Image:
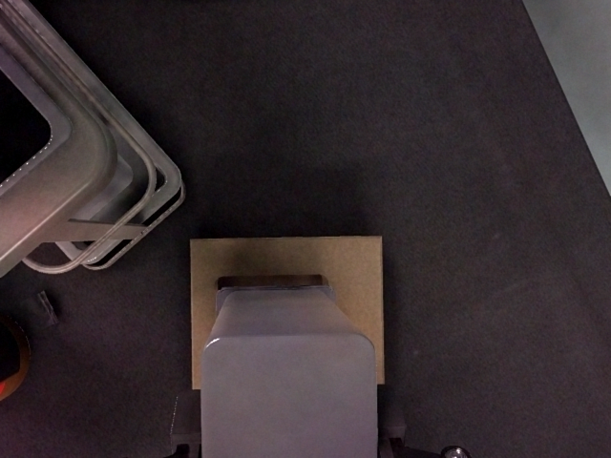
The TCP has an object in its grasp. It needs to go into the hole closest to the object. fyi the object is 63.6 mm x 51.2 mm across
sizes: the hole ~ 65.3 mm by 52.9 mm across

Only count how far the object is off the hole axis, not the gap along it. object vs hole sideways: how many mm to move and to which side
1.2 mm, left

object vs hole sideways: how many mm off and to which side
1.2 mm, right

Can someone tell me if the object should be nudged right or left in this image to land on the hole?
It should be nudged left.

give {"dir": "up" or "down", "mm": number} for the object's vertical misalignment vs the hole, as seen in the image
{"dir": "down", "mm": 2.3}
